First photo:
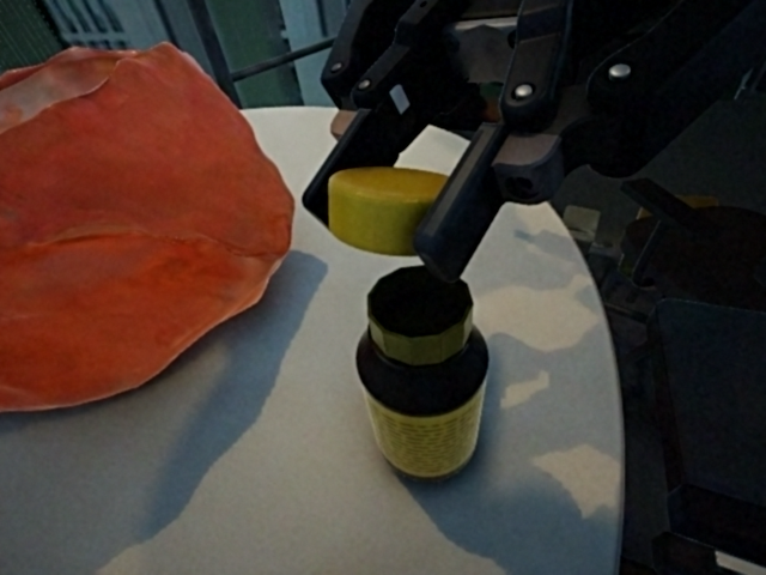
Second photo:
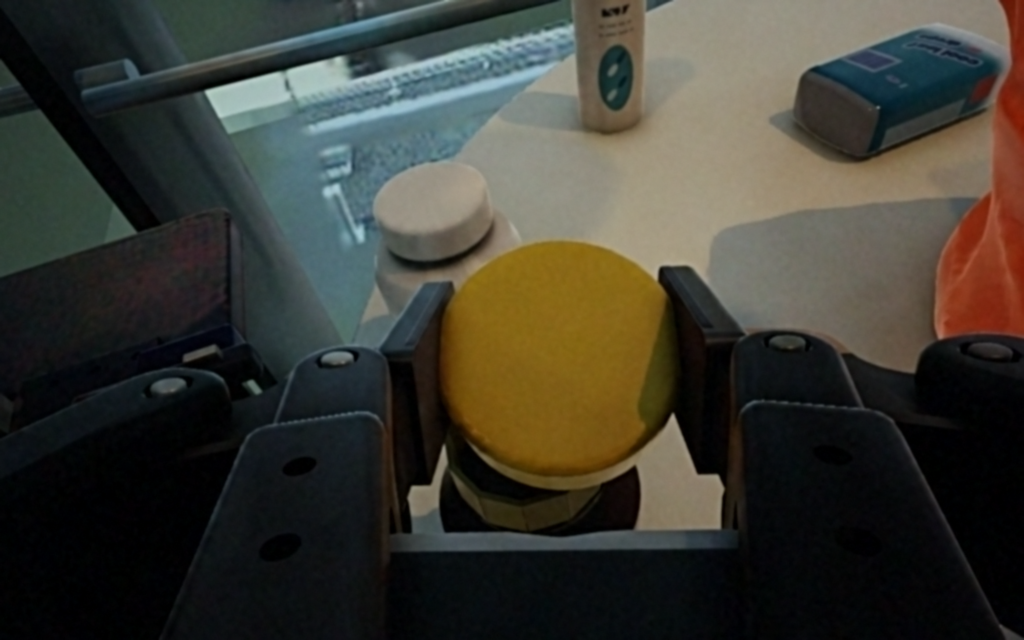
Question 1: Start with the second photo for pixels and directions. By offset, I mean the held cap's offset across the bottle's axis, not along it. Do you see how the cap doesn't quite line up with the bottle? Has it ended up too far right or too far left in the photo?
It's ended up too far right.
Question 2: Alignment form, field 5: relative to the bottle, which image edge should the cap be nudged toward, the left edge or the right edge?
Left edge
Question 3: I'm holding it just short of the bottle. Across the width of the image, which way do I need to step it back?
To the left.
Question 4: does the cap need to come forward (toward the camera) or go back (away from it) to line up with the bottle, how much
back, 4.4 mm
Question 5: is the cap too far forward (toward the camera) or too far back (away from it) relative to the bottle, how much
too far forward, 4.4 mm
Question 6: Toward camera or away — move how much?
4.4 mm away from the camera.
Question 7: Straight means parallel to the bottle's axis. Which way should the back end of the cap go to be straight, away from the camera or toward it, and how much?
Away from the camera, 18 degrees.
